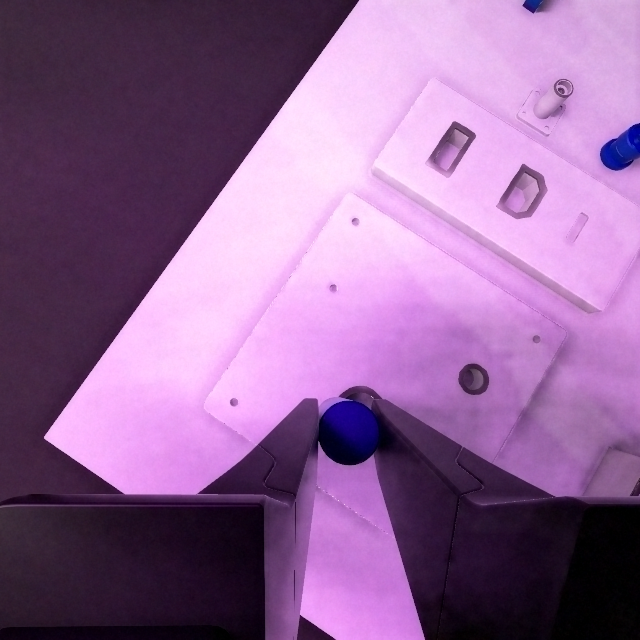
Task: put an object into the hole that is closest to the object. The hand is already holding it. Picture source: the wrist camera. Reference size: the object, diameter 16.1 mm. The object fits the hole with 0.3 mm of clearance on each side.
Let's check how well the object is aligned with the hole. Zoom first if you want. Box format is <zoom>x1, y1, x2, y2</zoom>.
<zoom>240, 350, 380, 490</zoom>
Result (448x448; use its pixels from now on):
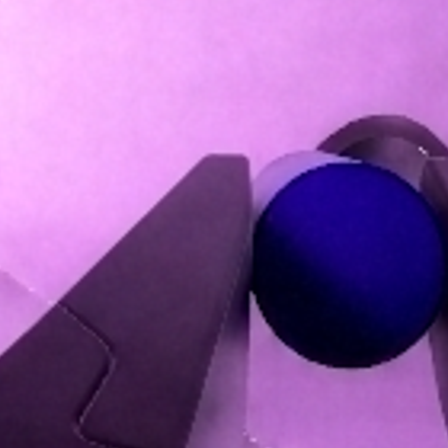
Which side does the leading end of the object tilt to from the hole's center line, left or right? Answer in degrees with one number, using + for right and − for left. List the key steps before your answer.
Leading end at (307, 218)
30 mm back along its center line: (329, 241)
If it were straight, that would be at (330, 272)
The difference has a component of 0.6 px left
At about 10.45 px/mm, that's 0.6 / 10.45 = 0.1 mm
Its rear end leans asin(0.1 / 30) = 0° that way
Final answer: 0
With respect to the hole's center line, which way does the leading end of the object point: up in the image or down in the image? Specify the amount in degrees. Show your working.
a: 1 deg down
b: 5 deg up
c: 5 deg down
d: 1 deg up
Leading end at (307, 218)
30 mm back along its center line: (329, 241)
If it were straight, that would be at (330, 272)
The difference has a component of 30.2 px up in the image
At about 10.72 px/mm, that's 30.2 / 10.72 = 2.8 mm
Its rear end leans asin(2.8 / 30) = 5° that way, so its leading end points down in the image
Final answer: c
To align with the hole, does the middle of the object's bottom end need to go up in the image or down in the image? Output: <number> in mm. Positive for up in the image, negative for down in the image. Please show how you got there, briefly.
Leading end at (307, 218), hole at (383, 205)
Gap along the axis ≈ 6.6 mm
Pushed straight in, it lands at (304, 209)
Its miss has a component of 4.1 px down in the image
Scale that way ≈ 8.08 px/mm
Offset = 4.1 / 8.08 = 0.5 mm
Final answer: 0.5
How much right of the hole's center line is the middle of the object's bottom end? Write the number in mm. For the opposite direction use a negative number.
-10.1
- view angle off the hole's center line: 12 deg
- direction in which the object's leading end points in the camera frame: [-0.03, 0.19, 0.98]
